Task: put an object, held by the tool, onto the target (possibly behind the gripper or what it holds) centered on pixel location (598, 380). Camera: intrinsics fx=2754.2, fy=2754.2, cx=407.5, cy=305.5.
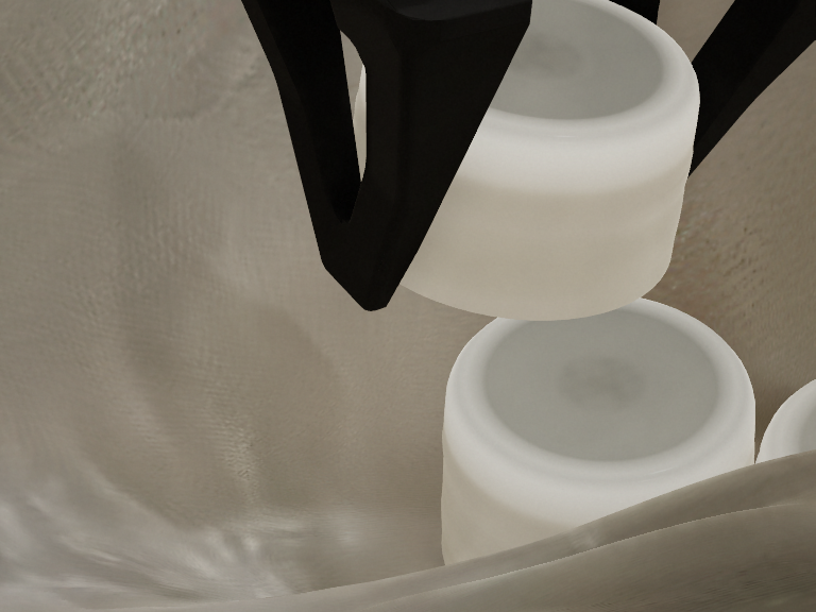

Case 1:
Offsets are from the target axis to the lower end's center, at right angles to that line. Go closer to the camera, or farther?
Farther.

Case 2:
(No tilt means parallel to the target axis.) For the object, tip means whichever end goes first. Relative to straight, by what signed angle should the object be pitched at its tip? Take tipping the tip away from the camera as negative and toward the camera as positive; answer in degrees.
-5°

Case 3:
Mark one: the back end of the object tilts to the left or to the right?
right

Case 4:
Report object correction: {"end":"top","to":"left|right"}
{"end":"top","to":"left"}

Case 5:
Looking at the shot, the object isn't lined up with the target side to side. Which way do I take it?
Right

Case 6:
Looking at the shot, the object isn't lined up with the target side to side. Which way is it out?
Left

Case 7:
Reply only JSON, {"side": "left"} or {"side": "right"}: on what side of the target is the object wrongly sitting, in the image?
{"side": "left"}
